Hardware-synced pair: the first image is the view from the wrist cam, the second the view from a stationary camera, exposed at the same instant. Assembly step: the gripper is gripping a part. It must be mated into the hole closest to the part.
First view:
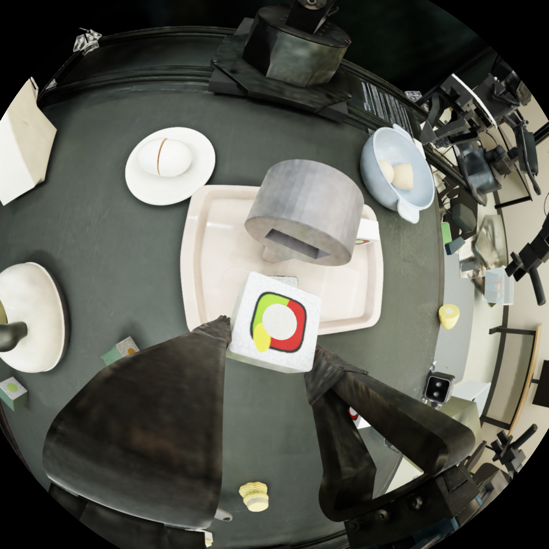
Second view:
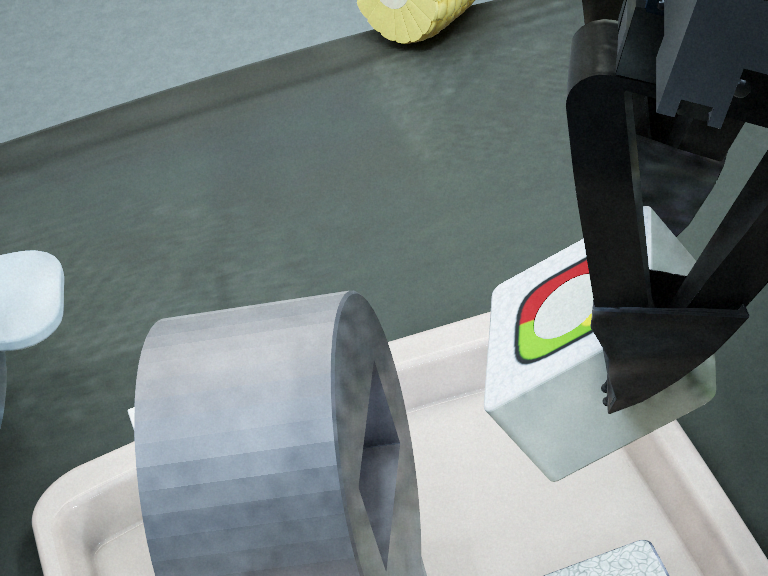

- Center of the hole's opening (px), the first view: (296, 245)
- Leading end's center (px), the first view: (279, 292)
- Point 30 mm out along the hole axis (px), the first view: (280, 291)
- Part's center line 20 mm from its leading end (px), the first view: (271, 329)
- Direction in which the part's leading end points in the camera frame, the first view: [0.20, -0.83, 0.52]
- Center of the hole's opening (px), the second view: (380, 464)
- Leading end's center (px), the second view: (519, 386)
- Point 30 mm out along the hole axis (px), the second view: (530, 443)
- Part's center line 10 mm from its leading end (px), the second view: (562, 362)
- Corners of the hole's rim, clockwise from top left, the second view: (373, 359), (400, 443), (386, 573), (358, 487)
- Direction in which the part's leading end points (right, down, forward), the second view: [-0.79, 0.45, 0.41]
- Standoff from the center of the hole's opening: 32.1 mm
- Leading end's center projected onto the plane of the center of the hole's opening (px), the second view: (354, 409)
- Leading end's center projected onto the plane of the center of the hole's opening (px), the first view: (299, 234)
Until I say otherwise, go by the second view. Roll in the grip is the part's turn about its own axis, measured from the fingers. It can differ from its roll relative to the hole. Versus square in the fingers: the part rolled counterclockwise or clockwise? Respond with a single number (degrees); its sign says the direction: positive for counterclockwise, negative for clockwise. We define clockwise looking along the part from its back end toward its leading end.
1
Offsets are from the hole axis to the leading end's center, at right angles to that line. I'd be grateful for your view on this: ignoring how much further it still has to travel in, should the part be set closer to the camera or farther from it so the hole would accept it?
farther
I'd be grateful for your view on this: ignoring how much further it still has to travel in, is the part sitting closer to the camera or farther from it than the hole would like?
closer
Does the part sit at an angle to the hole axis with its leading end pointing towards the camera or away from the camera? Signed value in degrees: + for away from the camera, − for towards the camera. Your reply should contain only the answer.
15
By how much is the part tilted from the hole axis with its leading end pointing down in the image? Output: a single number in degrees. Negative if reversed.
18
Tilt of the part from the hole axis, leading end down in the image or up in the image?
Down
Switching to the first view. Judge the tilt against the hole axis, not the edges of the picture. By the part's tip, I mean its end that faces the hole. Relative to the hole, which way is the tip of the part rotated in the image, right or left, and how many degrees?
Left, 6 degrees
